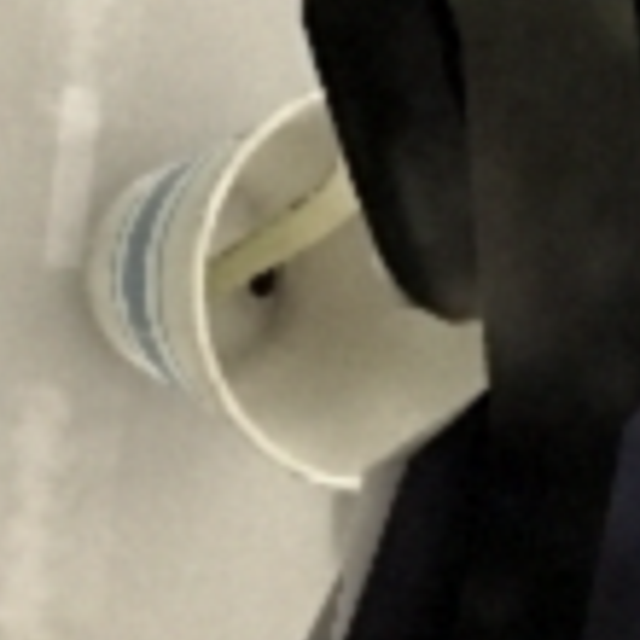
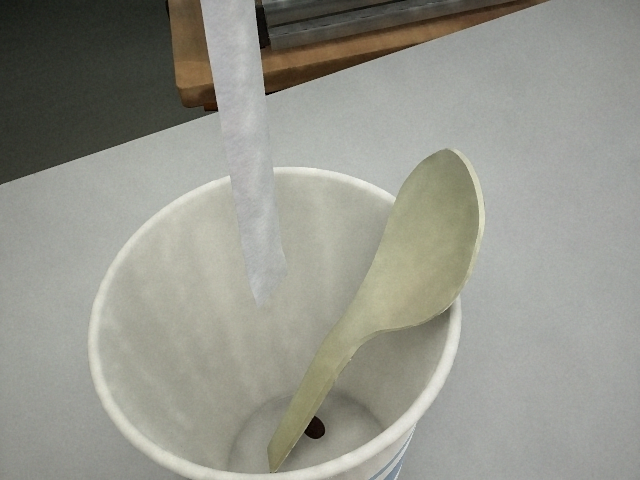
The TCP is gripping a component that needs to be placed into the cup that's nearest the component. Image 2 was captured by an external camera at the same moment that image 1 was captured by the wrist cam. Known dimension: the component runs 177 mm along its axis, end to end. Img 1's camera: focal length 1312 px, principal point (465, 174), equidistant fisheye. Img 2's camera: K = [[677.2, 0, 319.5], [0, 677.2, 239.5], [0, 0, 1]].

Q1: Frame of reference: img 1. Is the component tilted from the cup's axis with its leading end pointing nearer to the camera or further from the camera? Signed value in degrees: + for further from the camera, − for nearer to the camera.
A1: 0.9
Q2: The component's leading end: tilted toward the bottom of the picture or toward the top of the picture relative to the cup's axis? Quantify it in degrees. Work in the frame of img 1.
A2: down, 3.2°
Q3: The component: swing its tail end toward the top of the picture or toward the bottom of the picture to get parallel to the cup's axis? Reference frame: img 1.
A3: down
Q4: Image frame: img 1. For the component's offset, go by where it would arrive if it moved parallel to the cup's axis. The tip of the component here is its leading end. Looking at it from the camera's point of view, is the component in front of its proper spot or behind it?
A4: front
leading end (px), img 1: (383, 282)
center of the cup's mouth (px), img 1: (384, 286)
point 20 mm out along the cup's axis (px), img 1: (436, 289)
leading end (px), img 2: (272, 291)
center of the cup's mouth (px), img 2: (271, 299)
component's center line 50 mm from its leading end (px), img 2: (250, 127)
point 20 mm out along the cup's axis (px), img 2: (259, 247)
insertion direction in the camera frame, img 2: [0.07, 0.63, 0.78]
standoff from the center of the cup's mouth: 1 mm
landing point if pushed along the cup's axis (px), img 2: (273, 294)
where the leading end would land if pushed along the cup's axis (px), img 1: (380, 281)
